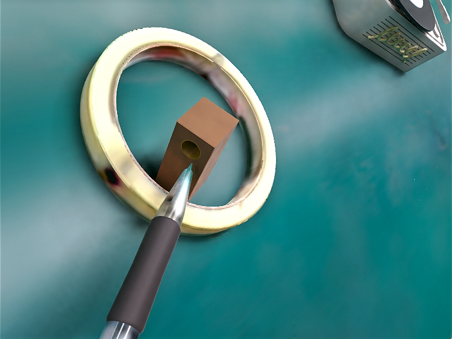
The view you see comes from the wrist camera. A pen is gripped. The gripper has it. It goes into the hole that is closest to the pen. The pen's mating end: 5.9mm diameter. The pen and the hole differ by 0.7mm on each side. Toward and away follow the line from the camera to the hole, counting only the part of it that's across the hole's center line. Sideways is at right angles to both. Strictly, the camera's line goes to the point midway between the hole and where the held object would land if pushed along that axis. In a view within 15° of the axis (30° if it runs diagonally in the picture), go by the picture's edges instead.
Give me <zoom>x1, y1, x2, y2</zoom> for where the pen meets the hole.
<zoom>130, 120, 260, 250</zoom>
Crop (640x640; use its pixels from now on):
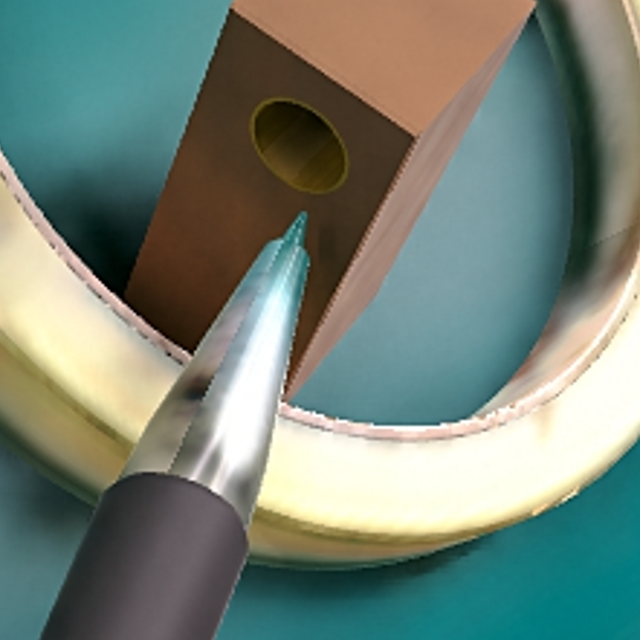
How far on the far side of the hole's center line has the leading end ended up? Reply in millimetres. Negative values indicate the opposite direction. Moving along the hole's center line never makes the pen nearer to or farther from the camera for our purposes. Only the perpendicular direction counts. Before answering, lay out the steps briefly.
Leading end at [303, 214], hole at [299, 146]
Gap along the axis ≈ 2.9 mm
Pushed straight in, it lands at [324, 191]
Its miss has a component of 16.0 px further from the camera
Scale that way ≈ 9.26 px/mm
Offset = 16.0 / 9.26 = 1.7 mm
=> +1.7
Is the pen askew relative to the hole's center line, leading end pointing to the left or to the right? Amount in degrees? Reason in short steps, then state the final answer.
Leading end at [303, 214]
20 mm back along its center line: [211, 437]
If it were straight, that would be at [137, 396]
The difference has a component of 81.1 px to the right
At about 15.97 px/mm, that's 81.1 / 15.97 = 5.1 mm
Its rear end leans asin(5.1 / 20) = 15° that way, so its leading end points to the left
=> Left, 15°
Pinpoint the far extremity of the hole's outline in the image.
[276, 171]
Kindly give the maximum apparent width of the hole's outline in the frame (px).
107 px
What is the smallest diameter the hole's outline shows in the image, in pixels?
70 px
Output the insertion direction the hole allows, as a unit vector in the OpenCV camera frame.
[0.46, -0.58, 0.67]
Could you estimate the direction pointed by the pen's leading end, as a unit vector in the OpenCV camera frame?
[0.23, -0.71, 0.67]
